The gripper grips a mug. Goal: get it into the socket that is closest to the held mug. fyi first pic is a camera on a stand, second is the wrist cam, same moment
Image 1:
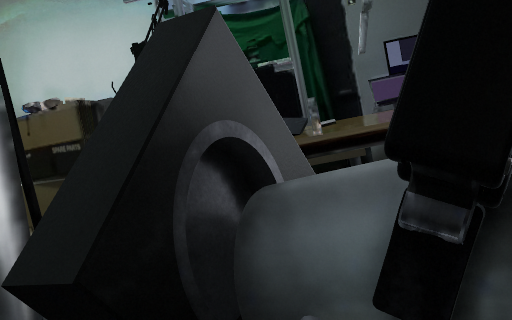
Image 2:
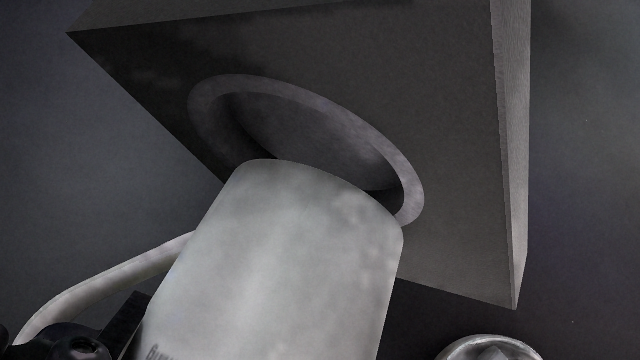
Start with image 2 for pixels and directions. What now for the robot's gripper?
Shift the mug 12 mm to the left and 22 mm nearer to the camera. Then guide it straight in.
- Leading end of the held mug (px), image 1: [277, 273]
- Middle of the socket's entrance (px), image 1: [244, 231]
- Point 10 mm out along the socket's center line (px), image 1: [267, 229]
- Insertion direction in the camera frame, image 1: [-0.86, 0.13, 0.49]
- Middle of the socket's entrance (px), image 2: [302, 167]
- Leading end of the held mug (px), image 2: [318, 209]
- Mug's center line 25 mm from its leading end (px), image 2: [293, 268]
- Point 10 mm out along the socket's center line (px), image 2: [290, 192]
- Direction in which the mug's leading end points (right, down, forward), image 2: [0.36, -0.84, 0.41]
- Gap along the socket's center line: 3 mm
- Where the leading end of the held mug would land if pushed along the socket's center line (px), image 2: [321, 202]
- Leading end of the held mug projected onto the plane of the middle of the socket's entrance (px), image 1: [270, 273]
